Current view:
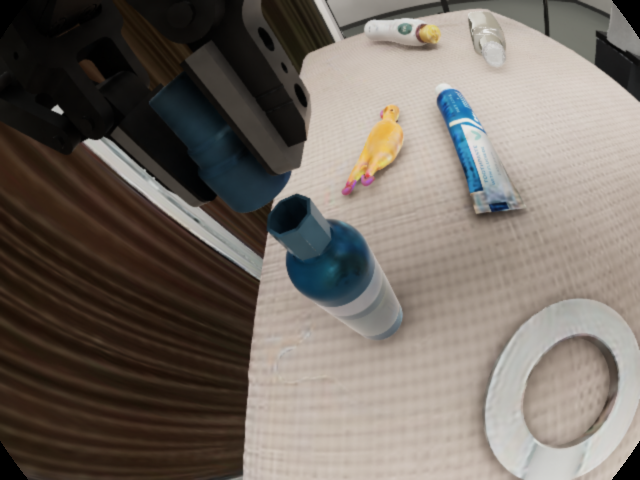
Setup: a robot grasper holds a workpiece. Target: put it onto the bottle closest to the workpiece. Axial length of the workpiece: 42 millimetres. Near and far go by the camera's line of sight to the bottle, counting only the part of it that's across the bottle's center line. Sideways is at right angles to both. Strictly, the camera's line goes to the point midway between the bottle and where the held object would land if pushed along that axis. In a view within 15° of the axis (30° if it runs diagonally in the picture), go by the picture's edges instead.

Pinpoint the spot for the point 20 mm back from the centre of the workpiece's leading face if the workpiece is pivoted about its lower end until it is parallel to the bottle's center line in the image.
[220, 138]

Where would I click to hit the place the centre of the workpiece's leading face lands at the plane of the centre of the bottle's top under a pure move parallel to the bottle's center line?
[285, 212]

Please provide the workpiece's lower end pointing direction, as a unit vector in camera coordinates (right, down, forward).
[0.43, 0.53, 0.73]

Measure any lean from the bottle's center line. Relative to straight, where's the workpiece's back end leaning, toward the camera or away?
It's leaning away from the camera.

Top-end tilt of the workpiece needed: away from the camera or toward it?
The top end needs tilting 1.9° toward the camera.

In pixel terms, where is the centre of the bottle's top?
[287, 214]

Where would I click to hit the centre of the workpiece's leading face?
[260, 184]

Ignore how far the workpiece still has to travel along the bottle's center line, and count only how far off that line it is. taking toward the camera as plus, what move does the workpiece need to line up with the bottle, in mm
+1.5 mm

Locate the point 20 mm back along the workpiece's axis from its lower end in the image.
[220, 138]

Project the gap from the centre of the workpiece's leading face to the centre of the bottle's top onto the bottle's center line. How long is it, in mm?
15.9 mm
